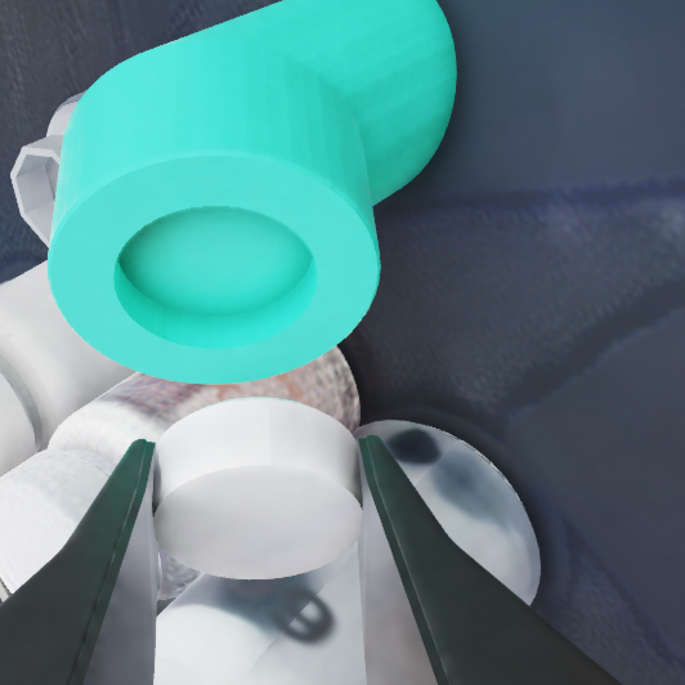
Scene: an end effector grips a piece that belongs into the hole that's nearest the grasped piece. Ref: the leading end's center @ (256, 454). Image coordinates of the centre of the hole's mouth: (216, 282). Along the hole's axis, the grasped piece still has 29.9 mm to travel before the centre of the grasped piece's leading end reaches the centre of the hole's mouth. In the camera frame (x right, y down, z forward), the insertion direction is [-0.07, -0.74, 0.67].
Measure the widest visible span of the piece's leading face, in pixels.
207 px
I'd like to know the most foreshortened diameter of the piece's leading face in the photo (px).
121 px
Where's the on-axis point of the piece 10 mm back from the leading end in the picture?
(257, 520)
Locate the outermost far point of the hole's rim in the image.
(219, 348)
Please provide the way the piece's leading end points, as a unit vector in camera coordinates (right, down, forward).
[-0.05, -0.74, 0.67]
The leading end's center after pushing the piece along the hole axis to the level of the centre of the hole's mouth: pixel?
(249, 288)
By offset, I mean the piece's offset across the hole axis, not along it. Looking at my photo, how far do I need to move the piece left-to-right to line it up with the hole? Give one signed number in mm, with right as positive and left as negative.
-4.8 mm
